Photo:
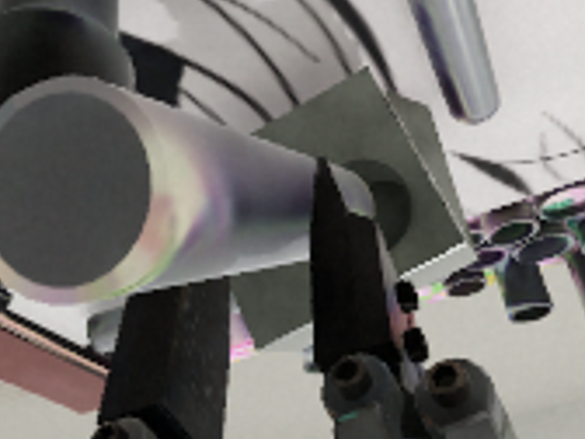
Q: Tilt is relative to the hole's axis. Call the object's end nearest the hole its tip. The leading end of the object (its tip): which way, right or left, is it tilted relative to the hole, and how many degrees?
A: Left, 2°
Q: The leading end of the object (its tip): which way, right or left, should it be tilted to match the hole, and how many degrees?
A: Right, 2°
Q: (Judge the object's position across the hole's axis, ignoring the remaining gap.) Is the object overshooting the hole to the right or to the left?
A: left
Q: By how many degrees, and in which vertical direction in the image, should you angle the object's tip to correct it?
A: 9° down
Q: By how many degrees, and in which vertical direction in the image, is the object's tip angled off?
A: 9° up
